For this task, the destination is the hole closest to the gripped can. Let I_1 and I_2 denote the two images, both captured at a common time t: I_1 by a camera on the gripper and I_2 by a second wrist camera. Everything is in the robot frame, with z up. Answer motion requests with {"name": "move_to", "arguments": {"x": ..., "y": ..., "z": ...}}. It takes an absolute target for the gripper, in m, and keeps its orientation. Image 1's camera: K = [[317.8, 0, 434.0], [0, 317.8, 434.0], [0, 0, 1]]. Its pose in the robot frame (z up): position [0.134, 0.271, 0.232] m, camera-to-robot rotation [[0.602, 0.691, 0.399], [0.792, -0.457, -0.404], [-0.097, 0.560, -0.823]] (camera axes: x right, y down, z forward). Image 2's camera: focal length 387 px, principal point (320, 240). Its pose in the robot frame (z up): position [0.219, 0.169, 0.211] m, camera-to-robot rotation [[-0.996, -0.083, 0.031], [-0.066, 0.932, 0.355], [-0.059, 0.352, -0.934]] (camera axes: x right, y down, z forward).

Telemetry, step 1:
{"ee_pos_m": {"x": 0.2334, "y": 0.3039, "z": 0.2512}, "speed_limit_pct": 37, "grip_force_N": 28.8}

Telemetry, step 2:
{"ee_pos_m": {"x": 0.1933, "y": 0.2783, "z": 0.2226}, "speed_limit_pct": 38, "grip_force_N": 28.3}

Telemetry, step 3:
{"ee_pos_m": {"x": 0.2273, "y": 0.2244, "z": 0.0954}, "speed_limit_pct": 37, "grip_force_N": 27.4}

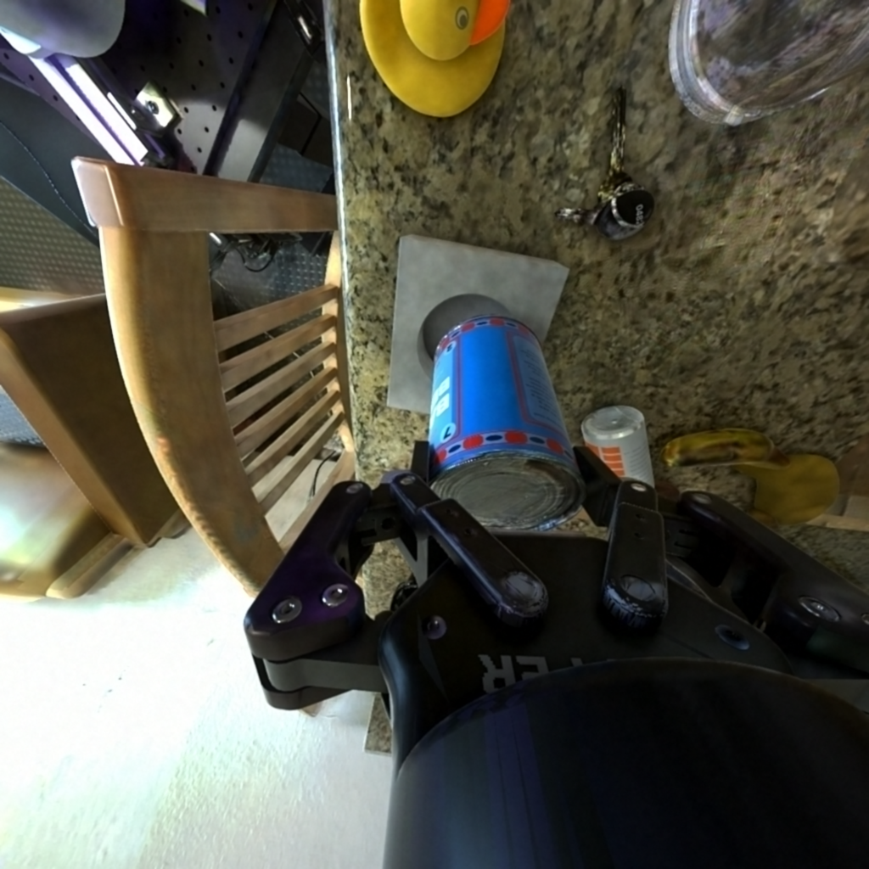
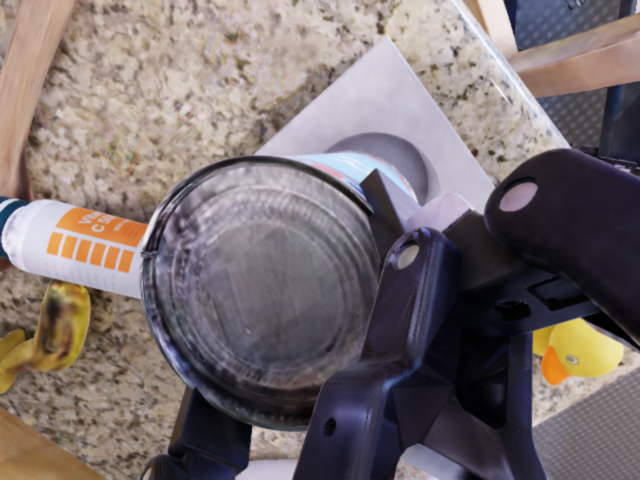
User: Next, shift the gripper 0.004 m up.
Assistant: {"name": "move_to", "arguments": {"x": 0.2273, "y": 0.2244, "z": 0.0994}}

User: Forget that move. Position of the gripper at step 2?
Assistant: {"x": 0.1933, "y": 0.2783, "z": 0.2226}

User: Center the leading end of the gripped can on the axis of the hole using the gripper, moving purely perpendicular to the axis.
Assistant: {"name": "move_to", "arguments": {"x": 0.2151, "y": 0.2166, "z": 0.0954}}
